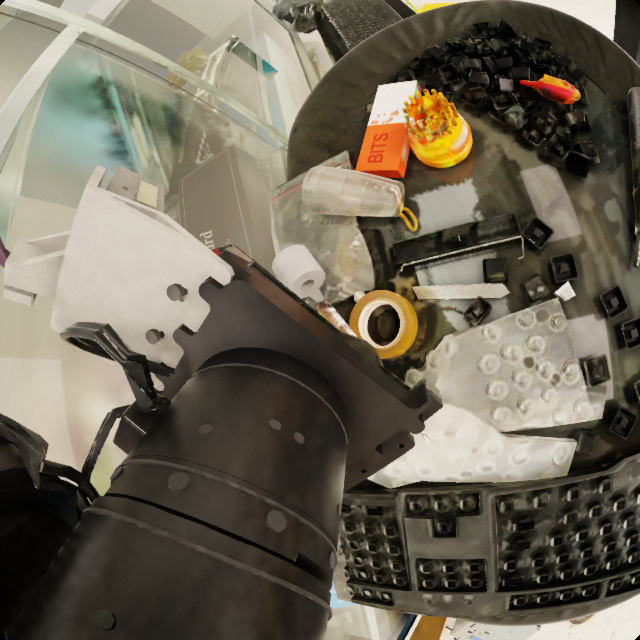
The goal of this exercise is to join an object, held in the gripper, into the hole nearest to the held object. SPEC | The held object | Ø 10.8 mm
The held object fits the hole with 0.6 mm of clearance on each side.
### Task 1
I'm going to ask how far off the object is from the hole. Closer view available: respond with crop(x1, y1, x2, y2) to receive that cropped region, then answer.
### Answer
crop(270, 240, 370, 340)
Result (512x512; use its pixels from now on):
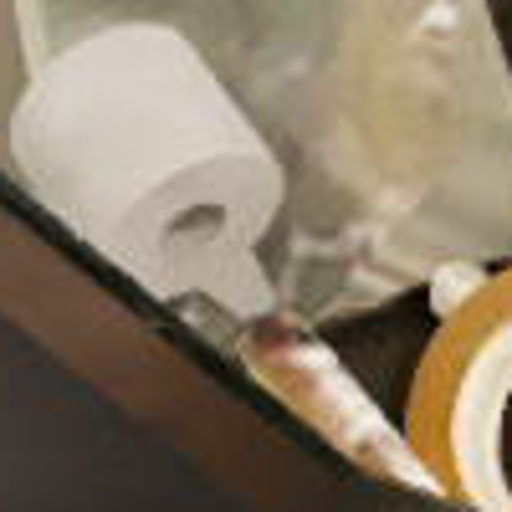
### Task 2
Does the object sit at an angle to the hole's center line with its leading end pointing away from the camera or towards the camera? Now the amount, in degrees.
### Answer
Away, 1 deg
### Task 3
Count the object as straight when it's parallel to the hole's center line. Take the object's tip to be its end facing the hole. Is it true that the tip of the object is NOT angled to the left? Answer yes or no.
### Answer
no
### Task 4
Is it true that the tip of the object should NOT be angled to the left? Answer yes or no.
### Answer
yes
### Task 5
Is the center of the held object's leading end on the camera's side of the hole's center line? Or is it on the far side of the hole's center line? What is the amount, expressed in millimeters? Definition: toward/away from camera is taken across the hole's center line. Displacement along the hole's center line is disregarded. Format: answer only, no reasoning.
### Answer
Camera's side, 7.4 mm
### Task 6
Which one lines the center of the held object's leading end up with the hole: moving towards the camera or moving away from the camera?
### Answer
Away
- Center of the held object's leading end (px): (263, 331)
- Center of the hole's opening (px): (190, 231)
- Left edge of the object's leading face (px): (236, 352)
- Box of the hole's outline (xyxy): [155, 202, 225, 258]
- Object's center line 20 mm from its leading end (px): (347, 437)
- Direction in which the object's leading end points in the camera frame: [-0.55, -0.72, 0.42]
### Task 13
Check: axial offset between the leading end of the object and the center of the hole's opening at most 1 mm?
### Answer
No
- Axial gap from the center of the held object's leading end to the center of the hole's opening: 24.2 mm
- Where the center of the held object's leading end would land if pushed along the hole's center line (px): (179, 207)
